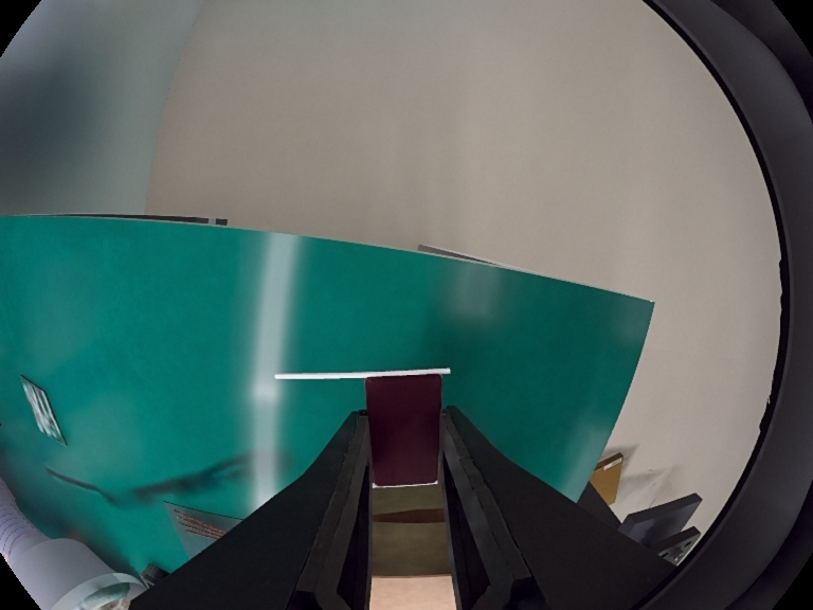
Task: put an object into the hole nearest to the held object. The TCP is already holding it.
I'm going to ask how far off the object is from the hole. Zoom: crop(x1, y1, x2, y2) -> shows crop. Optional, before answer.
crop(160, 210, 560, 610)
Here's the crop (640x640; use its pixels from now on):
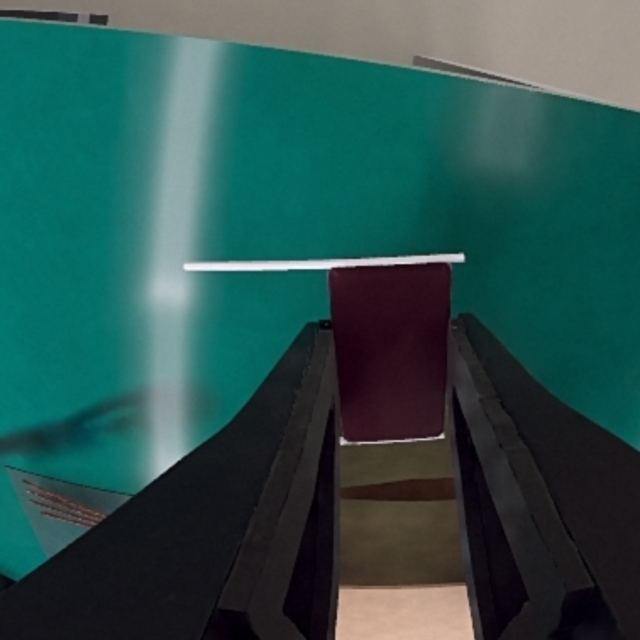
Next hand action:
Tilt the object's rear end 4 degrees right, pivoting on its leading end. Shift the object 16.4 mm right and 10.9 mm away from the camera. Then slide it straight in.
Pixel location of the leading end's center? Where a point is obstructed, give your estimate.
(339, 442)
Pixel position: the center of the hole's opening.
(407, 490)
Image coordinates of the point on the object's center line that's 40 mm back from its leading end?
(324, 278)
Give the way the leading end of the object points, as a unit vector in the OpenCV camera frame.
[0.02, 0.98, 0.20]
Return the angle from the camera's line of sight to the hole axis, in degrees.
41 degrees
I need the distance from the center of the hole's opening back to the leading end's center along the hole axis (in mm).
27.5 mm
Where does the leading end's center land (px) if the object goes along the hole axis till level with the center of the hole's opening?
(341, 518)
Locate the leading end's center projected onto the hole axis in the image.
(414, 414)
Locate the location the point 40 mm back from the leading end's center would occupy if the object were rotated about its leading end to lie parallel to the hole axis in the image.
(338, 279)
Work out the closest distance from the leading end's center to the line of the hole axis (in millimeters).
19.7 mm
